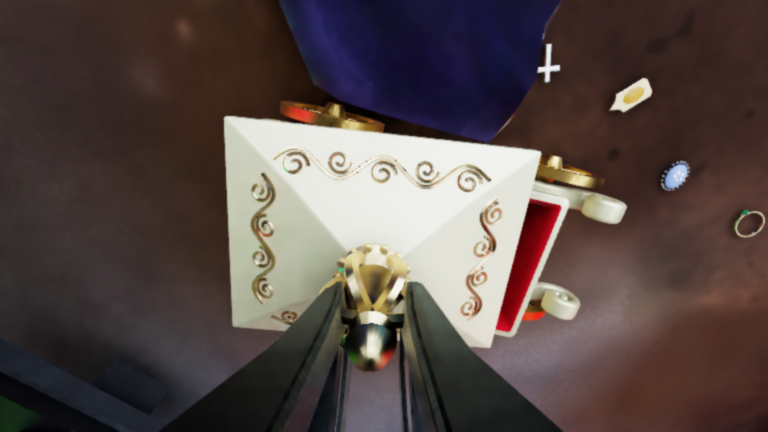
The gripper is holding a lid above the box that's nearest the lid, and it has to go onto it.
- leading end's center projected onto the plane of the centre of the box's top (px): [375, 223]
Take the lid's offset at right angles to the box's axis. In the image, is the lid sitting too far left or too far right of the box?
Left
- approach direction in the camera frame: [0.00, -0.33, 0.95]
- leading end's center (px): [374, 243]
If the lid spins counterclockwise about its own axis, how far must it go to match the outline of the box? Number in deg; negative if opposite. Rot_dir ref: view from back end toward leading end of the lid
-6.8
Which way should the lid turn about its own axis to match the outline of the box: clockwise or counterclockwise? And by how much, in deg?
clockwise, 6.8 degrees
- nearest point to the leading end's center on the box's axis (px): [448, 276]
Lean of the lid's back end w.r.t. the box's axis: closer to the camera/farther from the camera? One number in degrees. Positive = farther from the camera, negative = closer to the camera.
0.8
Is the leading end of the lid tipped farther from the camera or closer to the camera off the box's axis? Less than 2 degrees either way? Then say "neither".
neither
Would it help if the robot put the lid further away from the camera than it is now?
Yes
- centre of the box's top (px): [439, 253]
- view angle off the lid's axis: 24.2 degrees
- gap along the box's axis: 20.0 mm
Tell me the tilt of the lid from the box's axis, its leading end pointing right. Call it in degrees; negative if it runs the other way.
-0.7
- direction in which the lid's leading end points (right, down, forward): [-0.01, -0.34, 0.94]
